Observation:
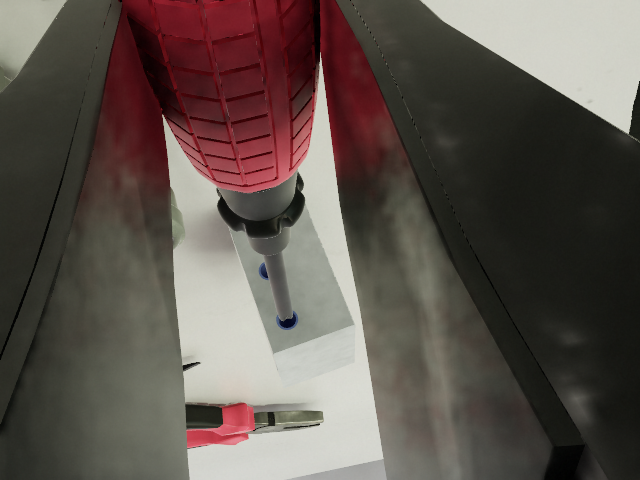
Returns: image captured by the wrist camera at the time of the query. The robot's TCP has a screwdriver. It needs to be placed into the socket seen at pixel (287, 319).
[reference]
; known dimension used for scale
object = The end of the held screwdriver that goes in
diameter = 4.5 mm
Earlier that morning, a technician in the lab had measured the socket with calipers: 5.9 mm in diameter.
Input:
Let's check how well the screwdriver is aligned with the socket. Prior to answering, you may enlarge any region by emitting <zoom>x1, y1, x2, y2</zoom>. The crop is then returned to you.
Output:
<zoom>200, 240, 370, 410</zoom>
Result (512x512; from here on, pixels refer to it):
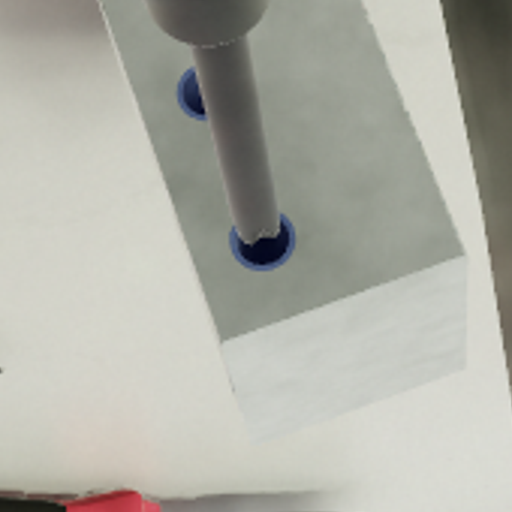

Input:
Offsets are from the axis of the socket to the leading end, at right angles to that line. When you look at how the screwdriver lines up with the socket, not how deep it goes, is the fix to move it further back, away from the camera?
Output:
Yes

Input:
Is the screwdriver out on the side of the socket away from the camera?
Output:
No

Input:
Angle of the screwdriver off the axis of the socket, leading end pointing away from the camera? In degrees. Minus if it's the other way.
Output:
6

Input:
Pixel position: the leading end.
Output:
(259, 232)

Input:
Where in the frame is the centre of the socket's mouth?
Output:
(262, 239)

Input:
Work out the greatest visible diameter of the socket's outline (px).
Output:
54 px

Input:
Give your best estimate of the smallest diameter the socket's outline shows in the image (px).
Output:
50 px

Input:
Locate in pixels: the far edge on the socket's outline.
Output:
(257, 214)

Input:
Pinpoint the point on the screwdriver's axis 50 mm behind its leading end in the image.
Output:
(224, 64)

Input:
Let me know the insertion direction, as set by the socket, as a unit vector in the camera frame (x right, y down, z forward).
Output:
[0.04, 0.44, 0.90]

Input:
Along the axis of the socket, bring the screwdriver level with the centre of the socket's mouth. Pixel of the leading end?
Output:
(278, 321)
